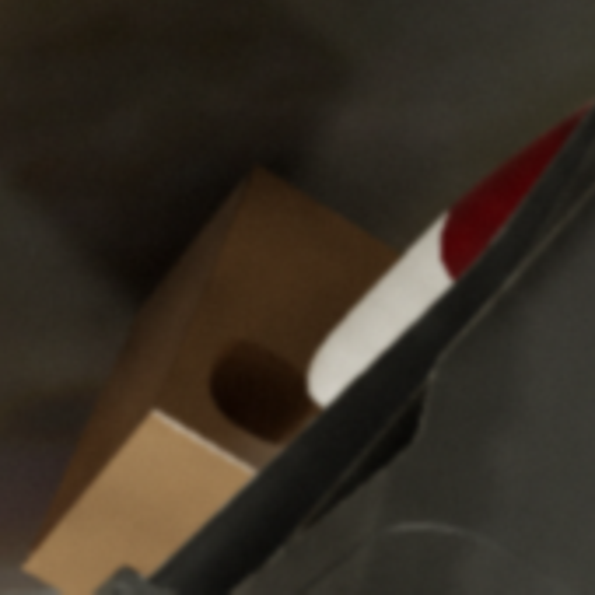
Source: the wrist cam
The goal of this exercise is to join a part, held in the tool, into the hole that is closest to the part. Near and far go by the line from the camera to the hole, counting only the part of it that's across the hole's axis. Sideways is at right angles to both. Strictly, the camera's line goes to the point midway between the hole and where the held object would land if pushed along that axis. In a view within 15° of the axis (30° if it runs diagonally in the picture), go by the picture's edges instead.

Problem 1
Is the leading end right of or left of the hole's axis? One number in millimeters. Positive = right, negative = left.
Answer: 5

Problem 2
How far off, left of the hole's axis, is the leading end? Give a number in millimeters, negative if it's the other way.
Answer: -5

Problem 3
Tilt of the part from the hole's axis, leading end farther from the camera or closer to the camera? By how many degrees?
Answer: Farther, 9°

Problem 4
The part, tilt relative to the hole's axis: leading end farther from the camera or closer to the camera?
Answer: Farther

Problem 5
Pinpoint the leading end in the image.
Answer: (320, 392)

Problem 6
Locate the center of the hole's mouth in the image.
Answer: (261, 391)

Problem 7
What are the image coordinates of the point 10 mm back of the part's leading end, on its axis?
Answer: (362, 360)

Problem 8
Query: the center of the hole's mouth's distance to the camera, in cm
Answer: 23.5 cm

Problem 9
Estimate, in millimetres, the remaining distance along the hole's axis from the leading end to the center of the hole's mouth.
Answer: 6 mm

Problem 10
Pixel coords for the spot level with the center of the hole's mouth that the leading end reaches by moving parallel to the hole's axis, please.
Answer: (296, 418)

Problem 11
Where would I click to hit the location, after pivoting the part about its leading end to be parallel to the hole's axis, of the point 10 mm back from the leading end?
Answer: (363, 345)

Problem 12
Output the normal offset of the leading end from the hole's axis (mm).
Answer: 5 mm
